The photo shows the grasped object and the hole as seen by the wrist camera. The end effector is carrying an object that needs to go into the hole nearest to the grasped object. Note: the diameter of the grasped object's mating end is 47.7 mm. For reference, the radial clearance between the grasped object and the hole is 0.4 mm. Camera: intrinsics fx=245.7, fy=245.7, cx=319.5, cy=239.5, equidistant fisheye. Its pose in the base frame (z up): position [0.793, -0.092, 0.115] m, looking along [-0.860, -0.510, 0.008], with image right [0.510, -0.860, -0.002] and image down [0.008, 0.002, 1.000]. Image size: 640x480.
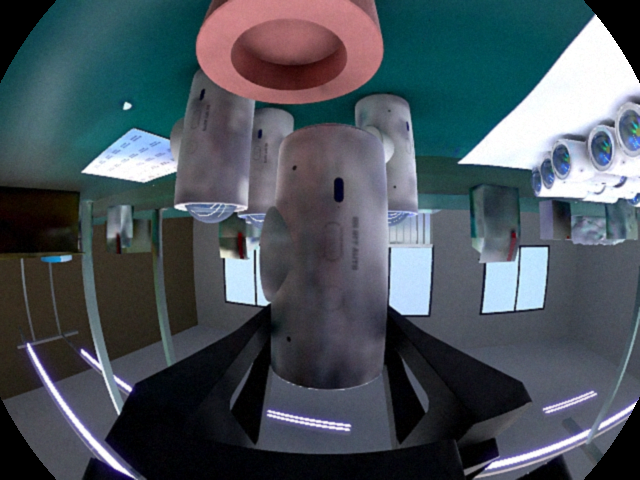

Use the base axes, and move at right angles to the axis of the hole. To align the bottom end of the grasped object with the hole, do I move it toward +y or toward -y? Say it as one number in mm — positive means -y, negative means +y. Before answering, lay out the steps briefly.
Move to the right ≈ -19.6 mm, along [0.47, -0.88, 0.00]
Move away from the viewer ≈ -23.7 mm, along [-0.88, -0.47, 0.00]
y: -19.6 × -0.88 + -23.7 × -0.47 = 28.4 mm
Answer: -28.4
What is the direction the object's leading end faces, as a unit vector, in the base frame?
[-0.09, -0.08, -0.99]
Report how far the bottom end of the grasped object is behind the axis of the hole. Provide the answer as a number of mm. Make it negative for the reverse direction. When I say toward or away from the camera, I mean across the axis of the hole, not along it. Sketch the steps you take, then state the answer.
Leading end at (332, 150), hole at (288, 60)
Gap along the axis ≈ 33.8 mm
Pushed straight in, it lands at (331, 90)
Its miss has a component of 29.5 px away from the viewer
Scale that way ≈ 1.25 px/mm
Offset = 29.5 / 1.25 = 23.6 mm
Answer: 23.6
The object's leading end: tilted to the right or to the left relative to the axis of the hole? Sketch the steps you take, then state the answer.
Leading end at (332, 150)
50 mm back along its center line: (330, 260)
If it were straight, that would be at (332, 260)
The difference has a component of 3.3 px to the left
At about 2.33 px/mm, that's 3.3 / 2.33 = 1.4 mm
Its back end leans asin(1.4 / 50) = 2° that way, so its leading end points to the right
Answer: Right
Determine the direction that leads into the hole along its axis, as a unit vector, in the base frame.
[0.00, 0.00, -1.00]
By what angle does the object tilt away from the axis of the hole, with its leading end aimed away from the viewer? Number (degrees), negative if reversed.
7
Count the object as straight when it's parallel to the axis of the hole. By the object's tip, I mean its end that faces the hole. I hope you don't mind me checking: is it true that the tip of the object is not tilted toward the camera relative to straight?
Yes
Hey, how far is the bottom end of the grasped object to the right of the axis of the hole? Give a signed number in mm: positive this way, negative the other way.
19.6
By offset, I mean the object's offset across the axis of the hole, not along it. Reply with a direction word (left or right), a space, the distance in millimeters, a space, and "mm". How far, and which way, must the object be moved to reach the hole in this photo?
left 19.6 mm
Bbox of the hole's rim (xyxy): [230, 18, 347, 90]
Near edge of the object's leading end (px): (337, 121)
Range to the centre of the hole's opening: 11.2 cm
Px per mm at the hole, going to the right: 2.4
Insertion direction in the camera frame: [0.00, -1.00, -0.01]
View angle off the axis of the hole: 49 deg
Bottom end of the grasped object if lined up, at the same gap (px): (284, 128)
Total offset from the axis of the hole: 30.8 mm
